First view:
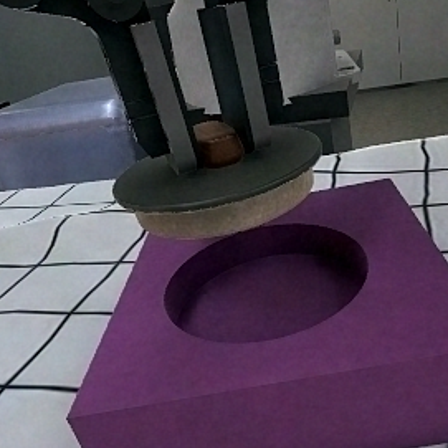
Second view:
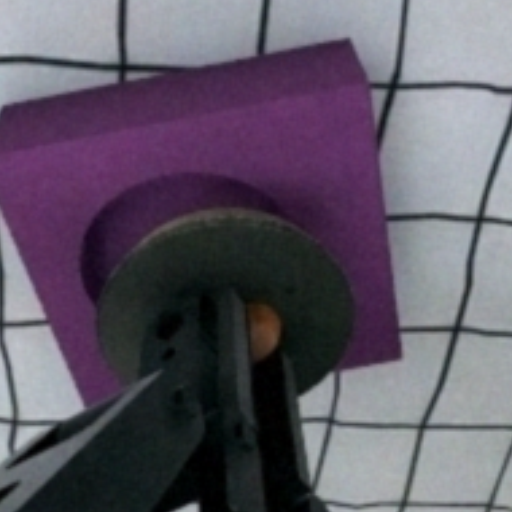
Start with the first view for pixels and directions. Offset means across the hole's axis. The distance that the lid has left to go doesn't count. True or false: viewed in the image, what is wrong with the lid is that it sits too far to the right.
False

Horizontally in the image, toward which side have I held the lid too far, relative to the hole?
The left.

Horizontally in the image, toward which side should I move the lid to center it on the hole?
The right.

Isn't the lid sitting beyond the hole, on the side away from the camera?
Yes

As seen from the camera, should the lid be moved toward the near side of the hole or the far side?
near

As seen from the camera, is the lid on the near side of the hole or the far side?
far
